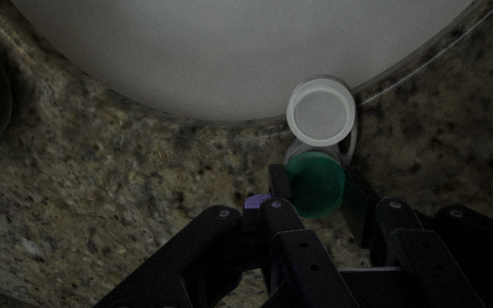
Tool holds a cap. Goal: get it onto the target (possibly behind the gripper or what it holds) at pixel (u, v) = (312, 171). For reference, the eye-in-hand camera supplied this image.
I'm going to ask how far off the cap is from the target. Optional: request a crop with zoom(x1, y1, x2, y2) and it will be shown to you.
zoom(250, 110, 360, 220)
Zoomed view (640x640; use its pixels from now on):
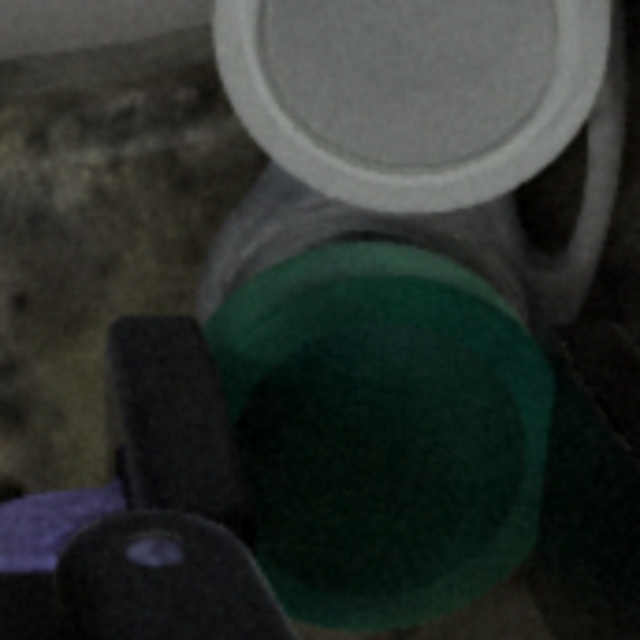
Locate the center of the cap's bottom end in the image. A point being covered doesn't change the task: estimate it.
(355,416)
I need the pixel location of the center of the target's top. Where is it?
(365,358)
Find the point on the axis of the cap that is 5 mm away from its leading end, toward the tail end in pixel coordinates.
(366,441)
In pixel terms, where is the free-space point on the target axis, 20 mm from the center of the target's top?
(334,483)
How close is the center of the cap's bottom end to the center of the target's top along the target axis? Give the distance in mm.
10 mm
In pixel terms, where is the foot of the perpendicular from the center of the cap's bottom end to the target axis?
(350,420)
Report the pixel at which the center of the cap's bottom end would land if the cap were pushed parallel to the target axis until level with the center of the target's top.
(370,355)
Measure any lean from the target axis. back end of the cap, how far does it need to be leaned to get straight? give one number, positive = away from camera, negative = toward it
+11°
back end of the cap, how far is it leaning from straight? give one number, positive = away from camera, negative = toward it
-11°
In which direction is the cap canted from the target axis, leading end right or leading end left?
Left
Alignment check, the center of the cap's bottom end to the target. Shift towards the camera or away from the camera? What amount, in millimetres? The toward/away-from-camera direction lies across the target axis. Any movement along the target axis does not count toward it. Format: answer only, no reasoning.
0 mm
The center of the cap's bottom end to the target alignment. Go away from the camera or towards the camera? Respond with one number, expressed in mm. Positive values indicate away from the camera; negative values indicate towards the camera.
0
